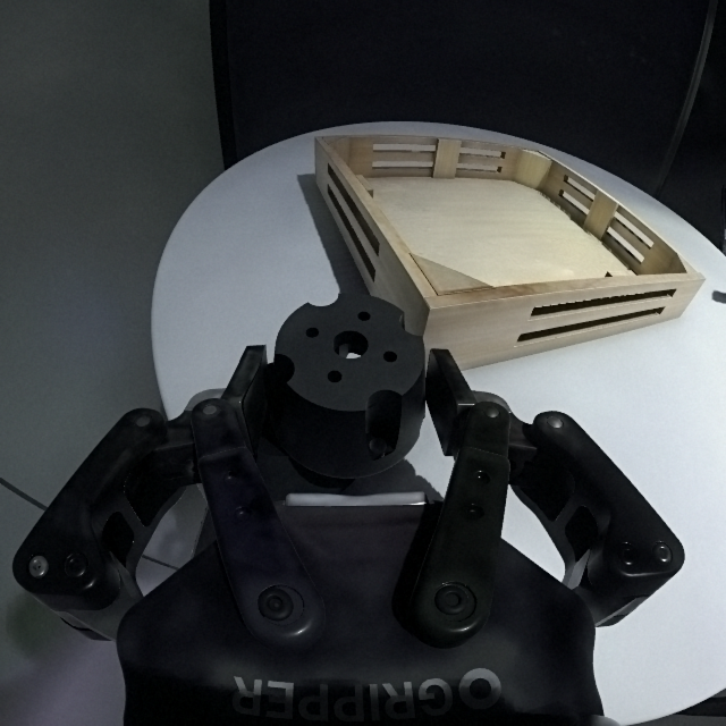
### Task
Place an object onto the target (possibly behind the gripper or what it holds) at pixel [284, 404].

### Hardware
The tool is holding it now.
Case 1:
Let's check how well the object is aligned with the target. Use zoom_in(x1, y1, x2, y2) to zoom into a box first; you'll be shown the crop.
zoom_in(170, 170, 570, 570)
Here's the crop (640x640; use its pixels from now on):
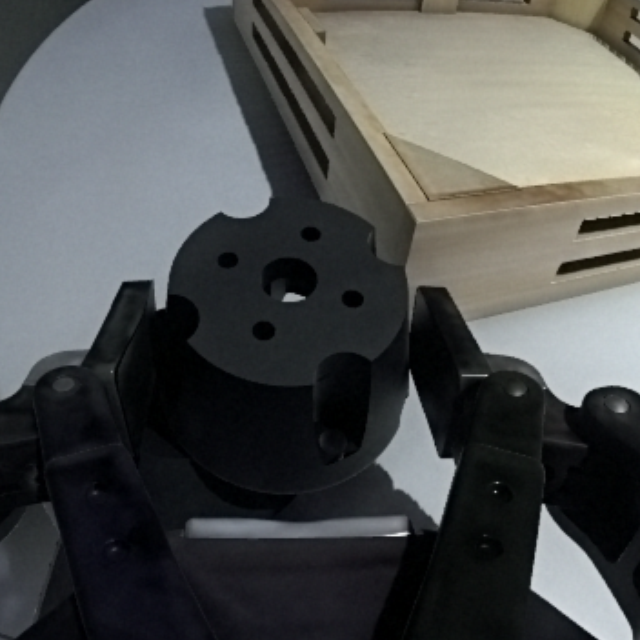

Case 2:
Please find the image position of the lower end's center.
[284, 373]

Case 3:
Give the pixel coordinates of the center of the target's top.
[183, 374]

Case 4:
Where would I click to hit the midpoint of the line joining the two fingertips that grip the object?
[285, 305]

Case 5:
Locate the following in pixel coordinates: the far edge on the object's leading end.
[269, 276]

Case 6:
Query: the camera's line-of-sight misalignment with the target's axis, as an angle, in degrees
33.7

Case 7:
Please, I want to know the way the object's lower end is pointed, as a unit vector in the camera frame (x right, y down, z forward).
[-0.06, 0.59, 0.81]

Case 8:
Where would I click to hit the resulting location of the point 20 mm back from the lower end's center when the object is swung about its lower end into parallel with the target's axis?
[285, 324]

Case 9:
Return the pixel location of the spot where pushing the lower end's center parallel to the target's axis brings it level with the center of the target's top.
[284, 380]

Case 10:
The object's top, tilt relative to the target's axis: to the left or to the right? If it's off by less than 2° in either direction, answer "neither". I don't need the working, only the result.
neither

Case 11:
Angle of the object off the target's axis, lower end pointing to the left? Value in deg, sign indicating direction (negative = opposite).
-0.2

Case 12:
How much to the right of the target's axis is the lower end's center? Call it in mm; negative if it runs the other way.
25.4

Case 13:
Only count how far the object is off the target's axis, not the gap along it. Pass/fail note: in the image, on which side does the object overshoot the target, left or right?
Right

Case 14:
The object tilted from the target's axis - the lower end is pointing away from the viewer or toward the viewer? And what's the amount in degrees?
3.3° away

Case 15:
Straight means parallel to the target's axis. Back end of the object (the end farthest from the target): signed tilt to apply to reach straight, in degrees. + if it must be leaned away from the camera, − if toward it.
3.3°

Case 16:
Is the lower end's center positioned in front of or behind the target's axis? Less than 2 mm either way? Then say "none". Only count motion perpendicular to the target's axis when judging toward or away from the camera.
In front

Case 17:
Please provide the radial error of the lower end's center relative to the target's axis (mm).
25.8
